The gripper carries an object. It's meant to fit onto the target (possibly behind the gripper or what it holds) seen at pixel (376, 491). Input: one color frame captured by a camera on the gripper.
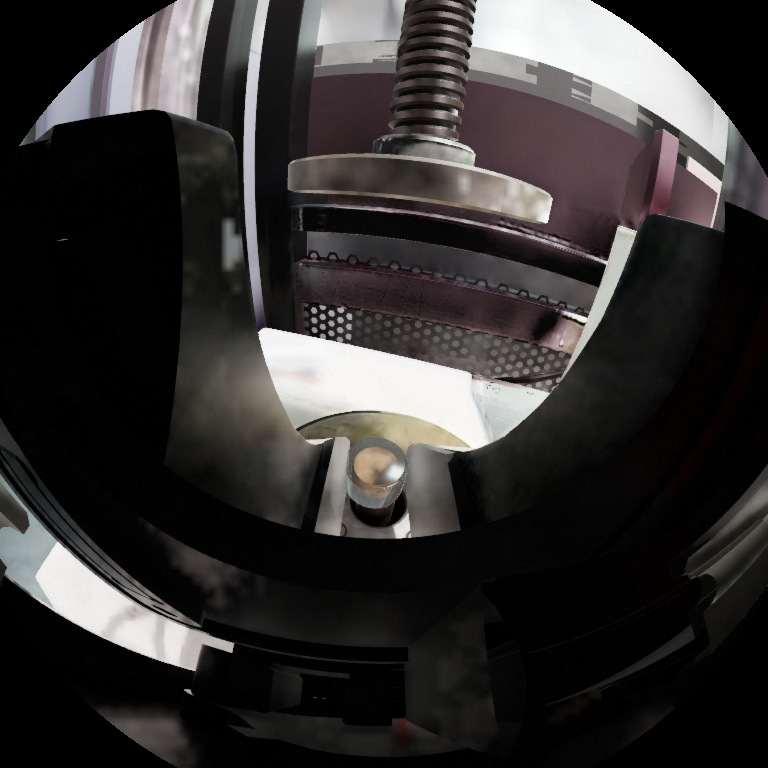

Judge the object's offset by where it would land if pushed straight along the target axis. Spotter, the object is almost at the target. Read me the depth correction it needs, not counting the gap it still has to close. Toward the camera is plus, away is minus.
-2.1 mm

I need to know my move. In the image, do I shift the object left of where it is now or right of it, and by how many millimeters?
Right of it, 1.7 mm

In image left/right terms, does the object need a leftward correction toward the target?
No

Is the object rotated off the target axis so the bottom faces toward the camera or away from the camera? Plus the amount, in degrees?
away, 5.1°

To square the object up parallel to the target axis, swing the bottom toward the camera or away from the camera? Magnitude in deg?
toward, 5.1°

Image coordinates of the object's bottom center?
(373, 482)

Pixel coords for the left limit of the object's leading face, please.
(345, 478)

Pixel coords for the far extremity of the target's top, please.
(378, 475)

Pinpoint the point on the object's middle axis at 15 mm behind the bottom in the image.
(376, 464)

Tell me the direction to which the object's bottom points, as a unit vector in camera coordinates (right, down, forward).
[-0.09, 0.73, 0.68]

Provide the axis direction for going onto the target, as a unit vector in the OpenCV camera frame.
[-0.09, 0.78, 0.61]

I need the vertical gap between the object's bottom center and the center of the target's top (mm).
10.4 mm

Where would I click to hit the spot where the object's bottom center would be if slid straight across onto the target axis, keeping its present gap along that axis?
(378, 478)

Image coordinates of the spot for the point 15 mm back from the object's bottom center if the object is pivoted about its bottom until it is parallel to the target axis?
(376, 461)

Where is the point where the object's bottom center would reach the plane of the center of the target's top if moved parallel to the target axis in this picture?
(372, 494)
